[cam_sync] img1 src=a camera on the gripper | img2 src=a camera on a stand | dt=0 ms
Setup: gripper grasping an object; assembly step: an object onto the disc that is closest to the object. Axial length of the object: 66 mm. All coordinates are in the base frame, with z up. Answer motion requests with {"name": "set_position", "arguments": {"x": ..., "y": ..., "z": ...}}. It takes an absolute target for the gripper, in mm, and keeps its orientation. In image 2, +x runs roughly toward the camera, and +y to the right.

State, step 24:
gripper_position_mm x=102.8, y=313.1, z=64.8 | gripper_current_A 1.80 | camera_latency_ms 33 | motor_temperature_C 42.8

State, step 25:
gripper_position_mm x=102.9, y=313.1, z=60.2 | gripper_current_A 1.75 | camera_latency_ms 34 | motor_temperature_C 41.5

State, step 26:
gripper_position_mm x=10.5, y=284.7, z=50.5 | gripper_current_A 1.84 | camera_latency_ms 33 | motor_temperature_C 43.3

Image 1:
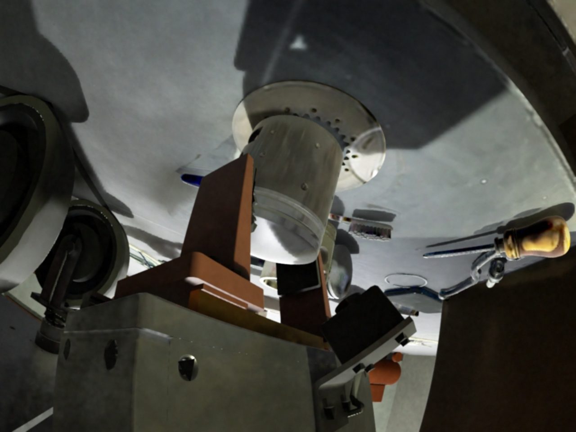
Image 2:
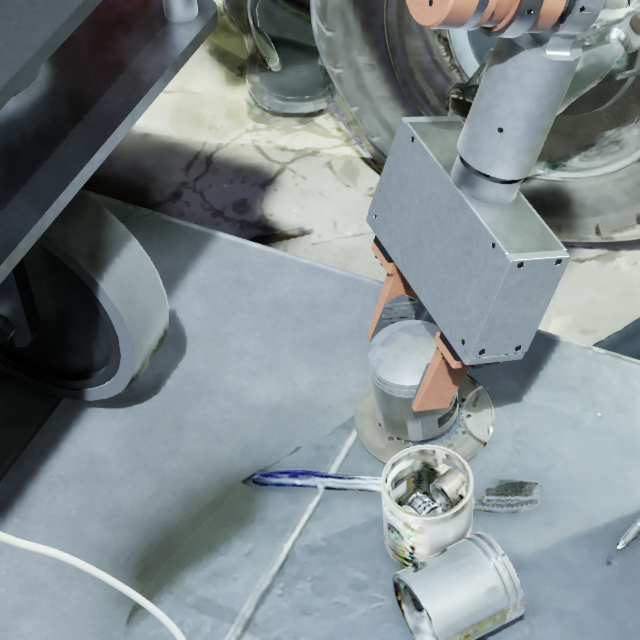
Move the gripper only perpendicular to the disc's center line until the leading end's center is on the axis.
{"name": "set_position", "arguments": {"x": 12.8, "y": 289.5, "z": 50.5}}
